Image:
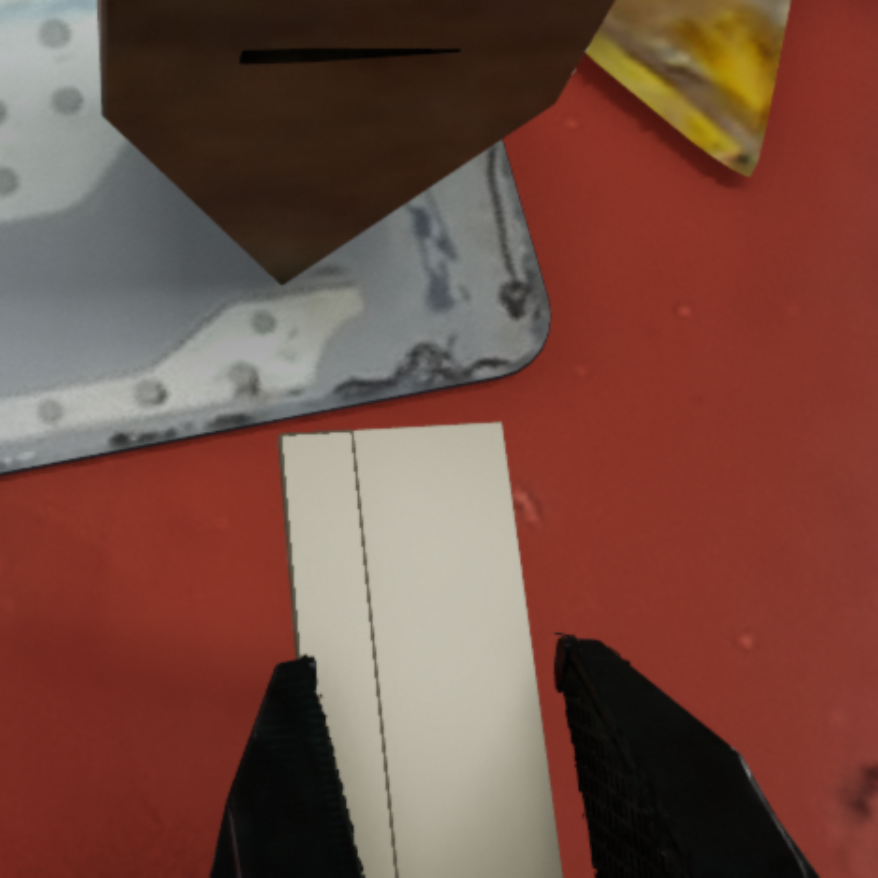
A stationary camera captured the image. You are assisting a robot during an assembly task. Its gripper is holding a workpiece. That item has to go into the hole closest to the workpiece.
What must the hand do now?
Move the workpiece 2 mm away from the camera. Then push it straight in.
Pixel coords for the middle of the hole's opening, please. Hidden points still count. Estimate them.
x=351, y=54
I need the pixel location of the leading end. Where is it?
x=390, y=428
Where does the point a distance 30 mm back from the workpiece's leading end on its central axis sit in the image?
x=430, y=800
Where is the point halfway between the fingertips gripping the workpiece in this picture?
x=416, y=664
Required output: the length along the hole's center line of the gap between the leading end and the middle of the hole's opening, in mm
37 mm
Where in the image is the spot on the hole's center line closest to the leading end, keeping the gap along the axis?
x=391, y=432
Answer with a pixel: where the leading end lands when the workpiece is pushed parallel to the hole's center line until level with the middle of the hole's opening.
x=349, y=45
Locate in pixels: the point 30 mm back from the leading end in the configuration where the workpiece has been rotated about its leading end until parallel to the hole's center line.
x=430, y=800
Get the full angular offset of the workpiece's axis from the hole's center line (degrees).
0°
